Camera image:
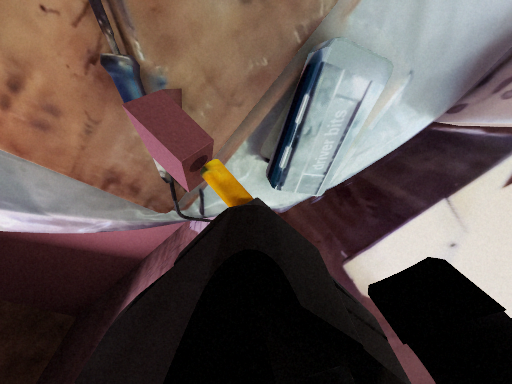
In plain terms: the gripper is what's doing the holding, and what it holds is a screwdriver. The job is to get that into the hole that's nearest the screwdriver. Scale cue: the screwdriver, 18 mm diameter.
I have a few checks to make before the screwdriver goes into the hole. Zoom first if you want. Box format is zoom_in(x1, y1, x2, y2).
zoom_in(170, 100, 280, 210)
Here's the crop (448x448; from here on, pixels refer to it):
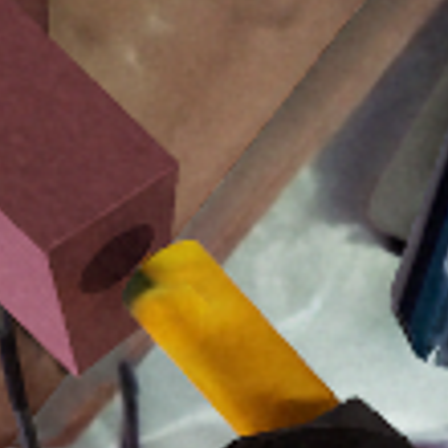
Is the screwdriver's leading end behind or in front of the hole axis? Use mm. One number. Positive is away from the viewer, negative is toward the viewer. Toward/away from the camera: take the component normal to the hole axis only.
-8
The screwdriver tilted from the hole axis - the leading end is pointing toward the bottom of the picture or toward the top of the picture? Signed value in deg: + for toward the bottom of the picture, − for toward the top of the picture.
-4
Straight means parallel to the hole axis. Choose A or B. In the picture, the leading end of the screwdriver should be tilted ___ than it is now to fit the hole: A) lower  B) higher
A
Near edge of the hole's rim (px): (102, 246)
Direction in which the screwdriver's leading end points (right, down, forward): [-0.67, -0.74, 0.08]
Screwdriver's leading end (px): (145, 255)
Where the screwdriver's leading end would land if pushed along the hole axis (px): (122, 233)
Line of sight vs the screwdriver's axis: 65 degrees
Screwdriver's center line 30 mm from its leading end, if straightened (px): (260, 367)
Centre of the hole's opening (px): (117, 260)
